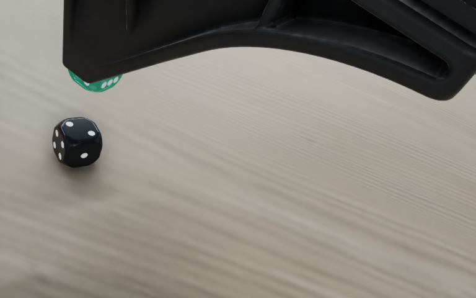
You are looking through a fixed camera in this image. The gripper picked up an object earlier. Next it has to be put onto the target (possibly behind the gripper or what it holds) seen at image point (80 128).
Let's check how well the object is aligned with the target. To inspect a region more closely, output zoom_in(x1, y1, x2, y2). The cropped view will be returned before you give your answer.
zoom_in(60, 30, 170, 140)
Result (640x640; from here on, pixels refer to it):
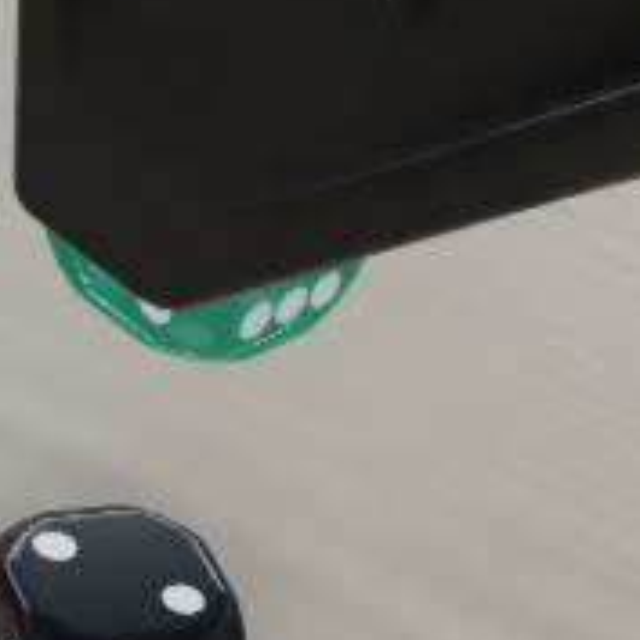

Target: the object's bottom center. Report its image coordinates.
(191, 292)

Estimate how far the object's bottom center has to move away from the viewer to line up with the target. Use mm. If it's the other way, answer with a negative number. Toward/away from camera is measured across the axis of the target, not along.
-7.0

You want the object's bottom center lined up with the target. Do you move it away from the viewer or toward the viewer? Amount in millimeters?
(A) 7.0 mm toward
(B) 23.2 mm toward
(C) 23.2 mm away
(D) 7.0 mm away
A

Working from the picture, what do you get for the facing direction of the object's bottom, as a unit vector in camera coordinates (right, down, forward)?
[-0.38, 0.69, 0.61]

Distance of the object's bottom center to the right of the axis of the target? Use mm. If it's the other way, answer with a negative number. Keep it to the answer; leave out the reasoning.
0.3

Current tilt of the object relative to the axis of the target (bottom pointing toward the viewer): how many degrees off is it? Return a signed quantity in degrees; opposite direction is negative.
-1

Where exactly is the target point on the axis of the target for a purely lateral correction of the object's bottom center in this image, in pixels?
(170, 357)

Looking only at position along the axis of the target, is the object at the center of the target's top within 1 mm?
No

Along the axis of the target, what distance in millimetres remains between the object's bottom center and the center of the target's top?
17.2 mm

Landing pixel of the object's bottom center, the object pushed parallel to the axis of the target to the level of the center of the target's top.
(140, 504)
